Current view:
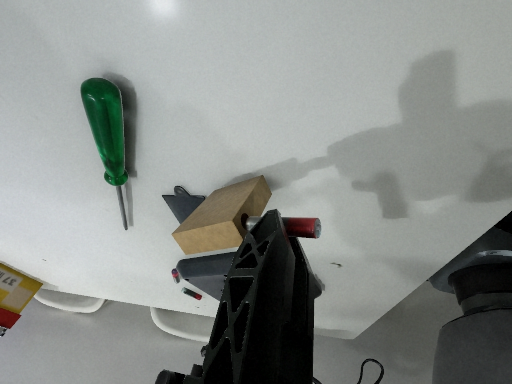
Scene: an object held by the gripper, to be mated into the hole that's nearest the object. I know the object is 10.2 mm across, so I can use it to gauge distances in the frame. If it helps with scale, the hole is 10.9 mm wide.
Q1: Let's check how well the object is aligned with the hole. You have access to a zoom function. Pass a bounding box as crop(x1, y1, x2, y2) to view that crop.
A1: crop(210, 170, 320, 280)
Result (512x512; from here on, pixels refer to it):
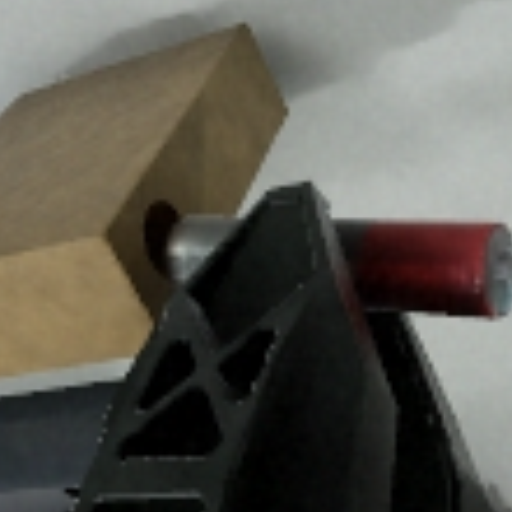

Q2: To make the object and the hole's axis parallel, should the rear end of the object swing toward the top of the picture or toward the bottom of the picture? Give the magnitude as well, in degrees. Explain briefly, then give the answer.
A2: Leading end at [185, 255]
30 mm back along its center line: [390, 265]
If it were straight, that would be at [400, 211]
The difference has a component of 49.3 px toward the bottom of the picture
At about 8.8 px/mm, that's 49.3 / 8.8 = 5.6 mm
Its rear end leans asin(5.6 / 30) = 11° that way, so its leading end points toward the top of the picture
Final answer: 11° up

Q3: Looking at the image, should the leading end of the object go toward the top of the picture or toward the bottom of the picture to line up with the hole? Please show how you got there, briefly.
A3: Leading end at [185, 255], hole at [166, 239]
Gap along the axis ≈ 4.1 mm
Pushed straight in, it lands at [159, 261]
Its miss has a component of 19.6 px toward the bottom of the picture
Scale that way ≈ 7.53 px/mm
Offset = 19.6 / 7.53 = 2.6 mm
Final answer: Up

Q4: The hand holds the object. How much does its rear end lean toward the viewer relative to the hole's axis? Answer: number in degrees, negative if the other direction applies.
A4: 10

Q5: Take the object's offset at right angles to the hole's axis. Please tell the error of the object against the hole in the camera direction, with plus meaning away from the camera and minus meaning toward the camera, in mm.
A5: -2.8 mm

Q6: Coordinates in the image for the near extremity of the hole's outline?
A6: [144, 244]

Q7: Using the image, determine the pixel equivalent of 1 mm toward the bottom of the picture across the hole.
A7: 7.4

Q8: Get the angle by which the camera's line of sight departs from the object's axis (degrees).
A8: 51

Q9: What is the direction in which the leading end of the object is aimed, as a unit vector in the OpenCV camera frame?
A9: [-0.79, 0.06, 0.61]

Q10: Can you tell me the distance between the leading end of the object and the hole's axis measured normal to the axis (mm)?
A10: 3.8
